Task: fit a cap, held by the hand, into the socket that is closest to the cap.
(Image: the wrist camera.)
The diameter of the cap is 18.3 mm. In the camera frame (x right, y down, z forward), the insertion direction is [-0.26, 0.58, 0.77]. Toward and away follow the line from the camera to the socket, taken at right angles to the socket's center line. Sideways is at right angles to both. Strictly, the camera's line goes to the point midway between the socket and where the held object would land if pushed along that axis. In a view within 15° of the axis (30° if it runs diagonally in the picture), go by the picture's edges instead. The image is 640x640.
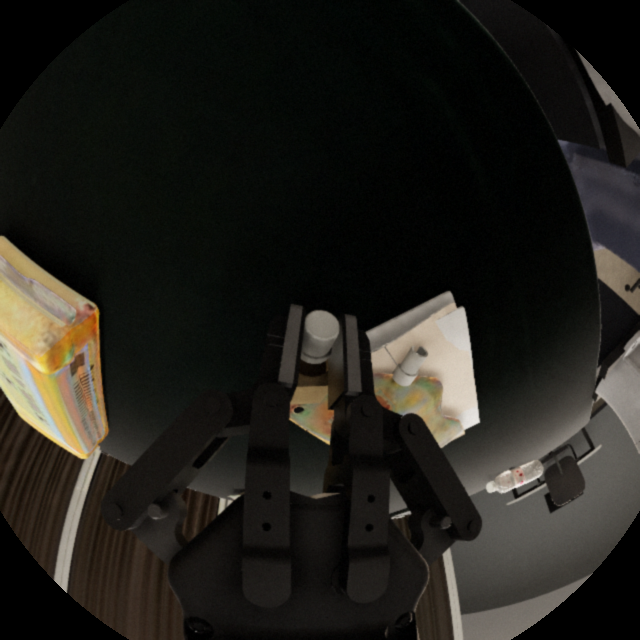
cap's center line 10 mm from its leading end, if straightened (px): [318, 335]
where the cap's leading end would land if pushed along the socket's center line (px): [311, 350]
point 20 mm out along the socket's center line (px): [321, 332]

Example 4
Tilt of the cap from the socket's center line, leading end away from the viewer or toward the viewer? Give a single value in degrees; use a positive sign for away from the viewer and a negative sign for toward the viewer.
2

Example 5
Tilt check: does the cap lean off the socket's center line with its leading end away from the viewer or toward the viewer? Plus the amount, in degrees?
2° away
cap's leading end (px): [312, 346]

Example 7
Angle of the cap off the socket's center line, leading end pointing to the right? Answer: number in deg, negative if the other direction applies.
1

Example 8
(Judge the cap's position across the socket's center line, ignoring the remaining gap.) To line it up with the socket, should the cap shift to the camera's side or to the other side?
the camera's side

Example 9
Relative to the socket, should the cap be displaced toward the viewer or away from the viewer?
Toward the viewer
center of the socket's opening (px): [310, 355]
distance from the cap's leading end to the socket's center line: 2.9 mm
